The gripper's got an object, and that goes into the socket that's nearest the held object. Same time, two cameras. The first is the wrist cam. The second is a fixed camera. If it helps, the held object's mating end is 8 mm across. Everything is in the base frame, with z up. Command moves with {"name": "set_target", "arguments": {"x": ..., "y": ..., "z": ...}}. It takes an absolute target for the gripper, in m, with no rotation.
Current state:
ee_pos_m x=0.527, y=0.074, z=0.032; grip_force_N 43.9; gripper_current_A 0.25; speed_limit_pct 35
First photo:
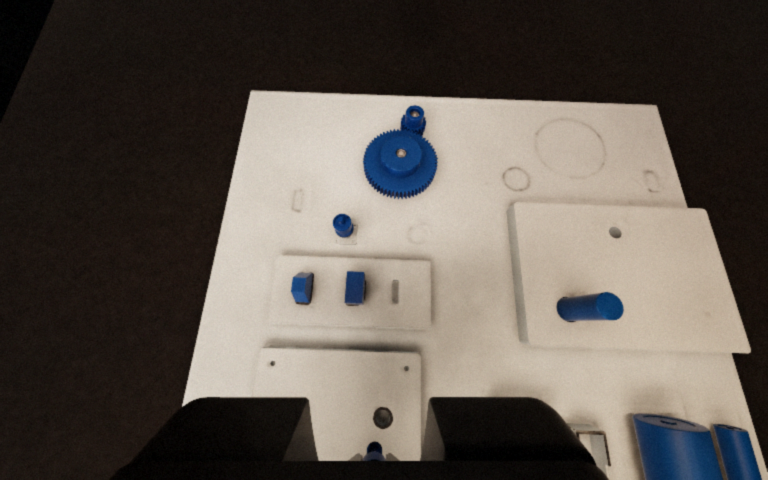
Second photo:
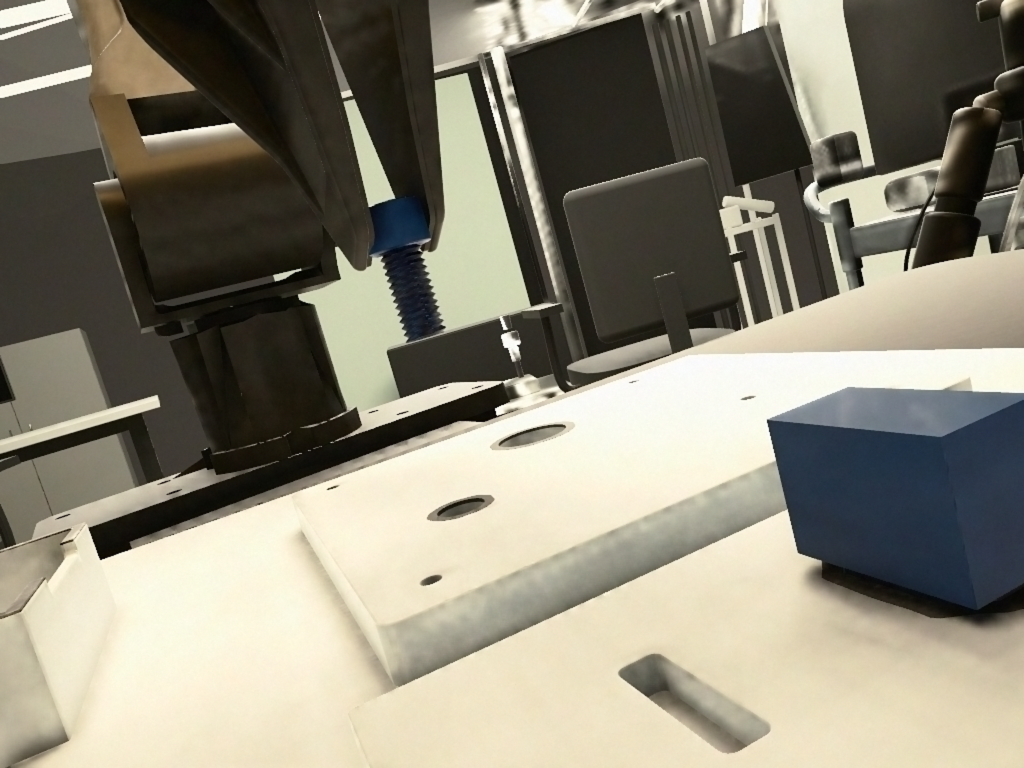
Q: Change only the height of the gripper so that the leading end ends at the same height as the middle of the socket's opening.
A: {"name": "set_target", "arguments": {"x": 0.527, "y": 0.074, "z": 0.000}}
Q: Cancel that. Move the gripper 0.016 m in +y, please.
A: {"name": "set_target", "arguments": {"x": 0.527, "y": 0.090, "z": 0.032}}
